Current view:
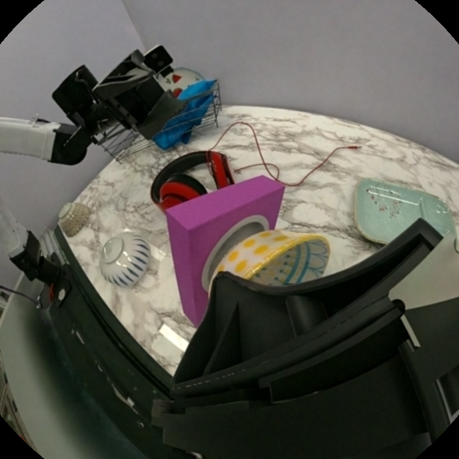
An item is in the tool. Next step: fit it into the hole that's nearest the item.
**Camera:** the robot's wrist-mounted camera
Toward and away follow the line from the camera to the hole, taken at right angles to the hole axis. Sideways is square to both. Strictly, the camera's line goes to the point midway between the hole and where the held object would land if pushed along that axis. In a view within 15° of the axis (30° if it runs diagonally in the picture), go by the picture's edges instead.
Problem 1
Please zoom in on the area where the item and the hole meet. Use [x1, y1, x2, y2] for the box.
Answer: [170, 160, 300, 290]
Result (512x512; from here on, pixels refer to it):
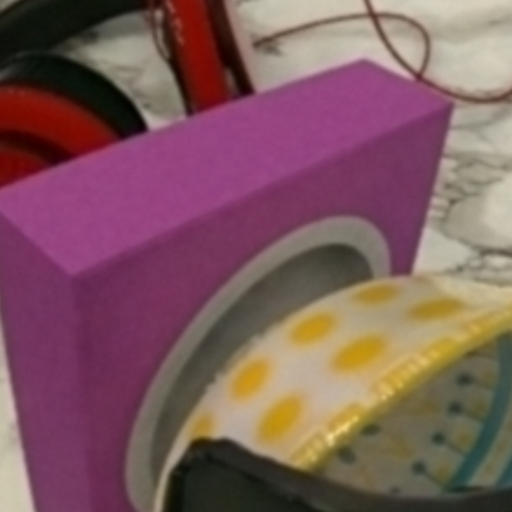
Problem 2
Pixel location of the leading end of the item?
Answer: [287, 397]
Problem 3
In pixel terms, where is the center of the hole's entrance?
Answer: [272, 382]
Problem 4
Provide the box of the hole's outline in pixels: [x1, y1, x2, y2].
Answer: [149, 244, 373, 504]
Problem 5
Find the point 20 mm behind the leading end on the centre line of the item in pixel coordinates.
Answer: [335, 450]
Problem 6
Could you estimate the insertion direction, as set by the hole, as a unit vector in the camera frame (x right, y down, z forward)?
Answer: [-0.68, -0.50, 0.54]
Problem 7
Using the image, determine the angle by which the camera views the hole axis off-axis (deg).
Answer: 64
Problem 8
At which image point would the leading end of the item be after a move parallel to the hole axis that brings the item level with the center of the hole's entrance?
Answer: [270, 383]
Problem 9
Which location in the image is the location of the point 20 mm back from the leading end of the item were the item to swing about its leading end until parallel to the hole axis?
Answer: [349, 445]
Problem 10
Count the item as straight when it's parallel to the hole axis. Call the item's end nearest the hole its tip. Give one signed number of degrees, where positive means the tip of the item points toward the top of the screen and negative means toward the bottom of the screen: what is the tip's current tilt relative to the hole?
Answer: 8
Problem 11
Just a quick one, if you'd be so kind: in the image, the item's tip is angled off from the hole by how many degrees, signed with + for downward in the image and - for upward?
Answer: -8°
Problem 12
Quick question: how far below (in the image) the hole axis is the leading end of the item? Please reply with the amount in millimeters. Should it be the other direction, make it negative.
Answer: 0.4
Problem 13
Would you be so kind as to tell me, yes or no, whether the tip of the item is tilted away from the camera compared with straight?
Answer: Yes
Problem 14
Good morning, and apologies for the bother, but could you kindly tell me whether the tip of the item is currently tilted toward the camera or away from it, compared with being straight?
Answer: Away
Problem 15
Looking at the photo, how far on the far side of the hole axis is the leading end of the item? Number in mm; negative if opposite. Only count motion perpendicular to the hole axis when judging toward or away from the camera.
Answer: -0.4
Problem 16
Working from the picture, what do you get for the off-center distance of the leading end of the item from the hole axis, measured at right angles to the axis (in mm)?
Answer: 0.6
